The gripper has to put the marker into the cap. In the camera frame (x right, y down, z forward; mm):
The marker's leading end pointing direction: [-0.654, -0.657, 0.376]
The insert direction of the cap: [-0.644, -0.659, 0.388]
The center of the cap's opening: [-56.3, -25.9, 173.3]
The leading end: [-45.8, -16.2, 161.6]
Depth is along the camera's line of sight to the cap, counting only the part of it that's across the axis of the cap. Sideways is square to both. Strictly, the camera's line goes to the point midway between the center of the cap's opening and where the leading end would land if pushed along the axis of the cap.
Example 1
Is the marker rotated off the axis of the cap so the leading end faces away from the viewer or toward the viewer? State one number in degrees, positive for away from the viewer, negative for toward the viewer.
-1
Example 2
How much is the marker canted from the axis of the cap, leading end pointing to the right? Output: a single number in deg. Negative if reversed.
-1
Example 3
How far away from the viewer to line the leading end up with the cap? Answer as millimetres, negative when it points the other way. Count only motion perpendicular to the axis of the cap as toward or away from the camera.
+5
